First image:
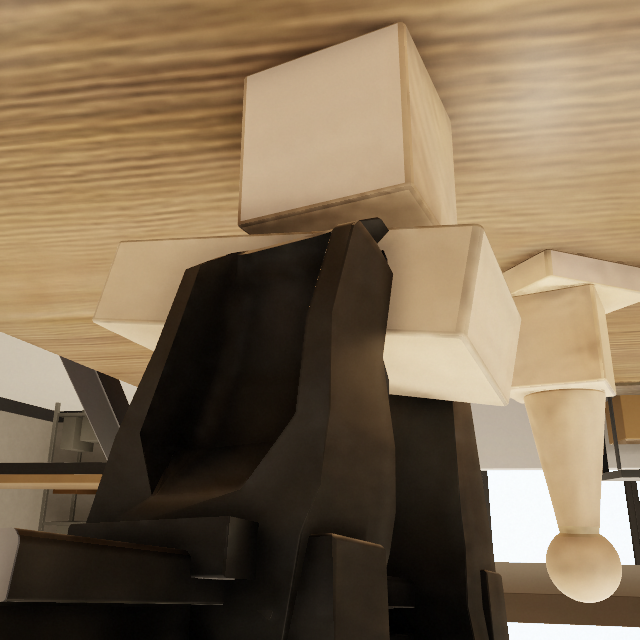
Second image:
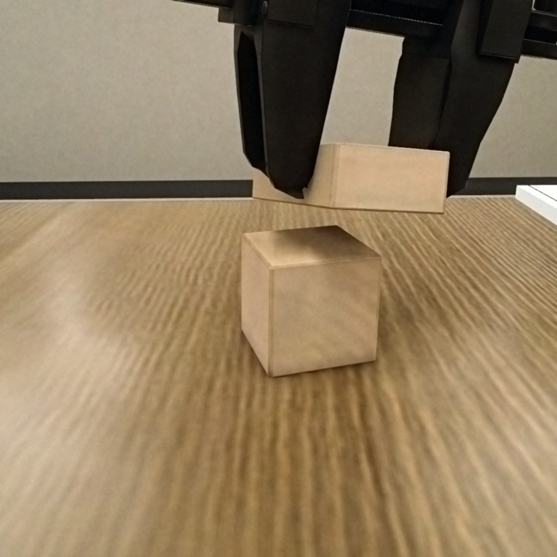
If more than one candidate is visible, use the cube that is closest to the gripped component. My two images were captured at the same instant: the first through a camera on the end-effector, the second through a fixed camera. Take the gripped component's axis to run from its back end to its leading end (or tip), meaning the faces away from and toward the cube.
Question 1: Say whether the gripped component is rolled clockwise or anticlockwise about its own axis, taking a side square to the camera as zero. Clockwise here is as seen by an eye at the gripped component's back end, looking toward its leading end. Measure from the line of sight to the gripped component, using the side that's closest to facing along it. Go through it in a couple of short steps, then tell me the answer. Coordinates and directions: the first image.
Across its leading end, its midline runs from [173, 278] to [507, 277]
Square to the camera, that would run from [127, 230] to [496, 324]
So it's rolled about 34° anticlockwise
=> anticlockwise
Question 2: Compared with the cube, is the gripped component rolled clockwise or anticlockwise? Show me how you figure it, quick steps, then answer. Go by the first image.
Across its leading end, its midline runs from [173, 278] to [507, 277]
Matched to the cube, that would run from [170, 275] to [509, 280]
So it's rolled about 2° anticlockwise
=> anticlockwise
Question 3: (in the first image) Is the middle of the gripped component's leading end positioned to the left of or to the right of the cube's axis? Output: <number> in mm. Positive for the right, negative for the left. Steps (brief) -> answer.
Leading end at [313, 277], cube at [354, 244]
Gap along the axis ≈ 8.7 mm
Pushed straight on, it lands at [314, 227]
Its miss has a component of 39.8 px to the left
Scale that way ≈ 5.94 px/mm
Offset = 39.8 / 5.94 = 6.7 mm
=> -6.7
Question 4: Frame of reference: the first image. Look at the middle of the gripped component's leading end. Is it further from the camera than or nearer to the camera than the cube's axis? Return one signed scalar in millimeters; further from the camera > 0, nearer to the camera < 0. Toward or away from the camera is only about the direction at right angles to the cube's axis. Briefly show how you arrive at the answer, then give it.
The first image: leading end at [313, 277], cube at [354, 244]
The second image: leading end at [334, 205], cube at [307, 243]
Let g be the gap along the axis, d the offset away from the first image's camera, and s the offset to the right in the first image
s ≈ -6.7 mm
In the first image it looks 5.2 mm out along the axis: 0.91 g + 0.41 d + 0.01 s = 5.2
In the second image it looks 7.1 mm across the axis (right is positive): -1.0 d - 0.1 s = 7.1
Solving: g = 8.7 mm, d = -6.4 mm
=> -6.4
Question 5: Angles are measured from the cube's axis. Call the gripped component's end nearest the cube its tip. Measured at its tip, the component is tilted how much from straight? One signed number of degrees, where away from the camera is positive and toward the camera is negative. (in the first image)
+2°
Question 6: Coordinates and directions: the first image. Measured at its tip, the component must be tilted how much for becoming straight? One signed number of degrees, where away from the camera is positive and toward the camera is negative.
-2°
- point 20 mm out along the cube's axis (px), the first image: [355, 356]
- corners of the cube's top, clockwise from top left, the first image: [232, 226], [412, 185], [462, 259], [313, 284]
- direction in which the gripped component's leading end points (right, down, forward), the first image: [0.22, -0.92, 0.32]
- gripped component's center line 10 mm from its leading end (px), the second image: [337, 167]
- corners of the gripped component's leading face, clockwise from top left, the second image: [251, 198], [336, 202], [446, 214], [331, 209]
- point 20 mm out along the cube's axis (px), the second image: [308, 167]
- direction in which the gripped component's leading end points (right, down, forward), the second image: [-0.06, 0.99, 0.15]
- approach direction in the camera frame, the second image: [0.01, 0.93, 0.35]
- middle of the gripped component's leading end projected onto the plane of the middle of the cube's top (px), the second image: [333, 236]
